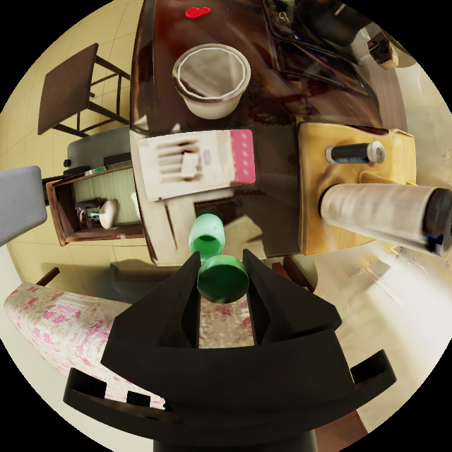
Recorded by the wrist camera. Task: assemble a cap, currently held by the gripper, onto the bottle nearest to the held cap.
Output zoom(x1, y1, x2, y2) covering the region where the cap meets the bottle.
zoom(170, 200, 290, 320)
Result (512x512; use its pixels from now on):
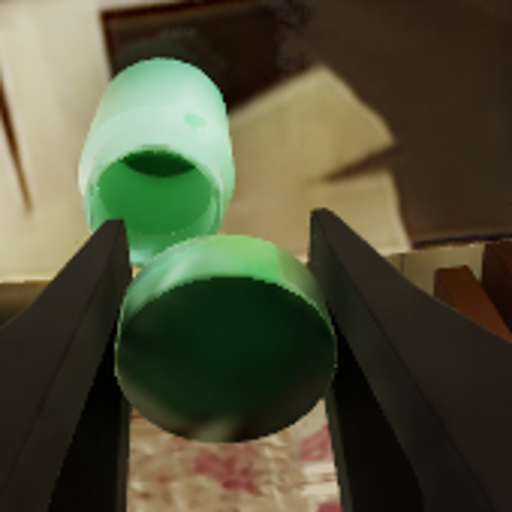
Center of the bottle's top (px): [153, 210]
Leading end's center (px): [223, 320]
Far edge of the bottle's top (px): [153, 271]
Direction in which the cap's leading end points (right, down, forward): [-0.06, -0.34, 0.94]
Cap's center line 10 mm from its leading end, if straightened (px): [226, 364]
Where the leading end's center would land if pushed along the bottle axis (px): [216, 229]

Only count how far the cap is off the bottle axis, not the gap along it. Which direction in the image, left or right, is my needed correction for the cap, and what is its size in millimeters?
Left, 11 mm

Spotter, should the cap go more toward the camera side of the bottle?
Yes

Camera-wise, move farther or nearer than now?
Nearer
